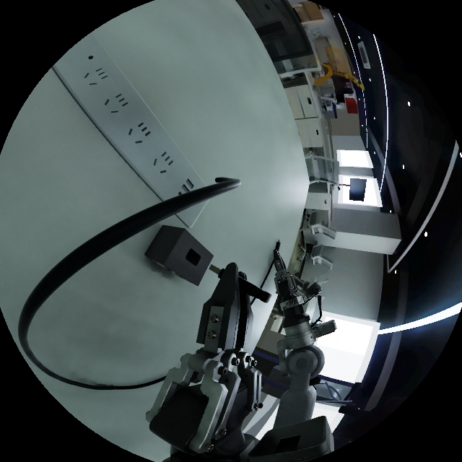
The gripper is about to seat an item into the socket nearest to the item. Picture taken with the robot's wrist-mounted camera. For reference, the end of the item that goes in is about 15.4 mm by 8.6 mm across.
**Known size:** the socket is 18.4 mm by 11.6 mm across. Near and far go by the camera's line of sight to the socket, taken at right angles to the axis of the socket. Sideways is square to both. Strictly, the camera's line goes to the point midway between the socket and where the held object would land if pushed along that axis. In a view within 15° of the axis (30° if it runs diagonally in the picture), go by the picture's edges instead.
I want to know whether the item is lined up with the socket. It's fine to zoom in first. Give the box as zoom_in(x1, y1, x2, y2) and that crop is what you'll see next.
zoom_in(150, 190, 300, 340)
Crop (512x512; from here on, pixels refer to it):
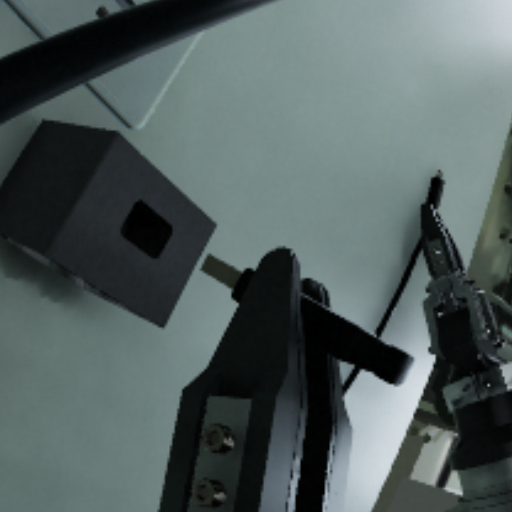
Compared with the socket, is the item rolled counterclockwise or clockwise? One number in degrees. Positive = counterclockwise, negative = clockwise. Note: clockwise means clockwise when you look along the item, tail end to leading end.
8
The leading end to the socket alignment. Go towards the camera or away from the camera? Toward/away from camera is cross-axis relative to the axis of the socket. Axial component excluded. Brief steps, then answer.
Leading end at [218, 268], socket at [147, 230]
Gap along the axis ≈ 31.0 mm
Pushed straight in, it lands at [137, 240]
Its miss has a component of 6.9 px towards the camera
Scale that way ≈ 2.58 px/mm
Offset = 6.9 / 2.58 = 2.7 mm
Final answer: Away
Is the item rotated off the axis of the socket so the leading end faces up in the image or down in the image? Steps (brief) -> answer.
Leading end at [218, 268]
50 mm back along its center line: [388, 362]
If it were straight, that would be at [406, 325]
The difference has a component of 39.8 px down in the image
At about 4.99 px/mm, that's 39.8 / 4.99 = 8.0 mm
Its tail end leans asin(8.0 / 50) = 9° that way, so its leading end points up in the image
Final answer: Up
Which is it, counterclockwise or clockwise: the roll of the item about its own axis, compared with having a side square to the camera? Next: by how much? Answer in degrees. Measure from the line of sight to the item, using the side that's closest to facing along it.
3° counterclockwise
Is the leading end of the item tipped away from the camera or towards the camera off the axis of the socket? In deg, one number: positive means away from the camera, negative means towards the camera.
2
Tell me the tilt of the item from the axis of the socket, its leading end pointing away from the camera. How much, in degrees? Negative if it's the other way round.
2
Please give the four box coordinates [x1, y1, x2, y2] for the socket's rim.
[118, 197, 175, 261]
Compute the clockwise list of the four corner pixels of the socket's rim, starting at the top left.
[138, 197], [175, 228], [157, 261], [118, 233]
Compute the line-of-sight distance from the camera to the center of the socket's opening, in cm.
16.5 cm
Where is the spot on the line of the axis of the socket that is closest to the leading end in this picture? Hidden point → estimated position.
[229, 256]
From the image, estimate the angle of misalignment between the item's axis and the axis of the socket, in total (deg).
9
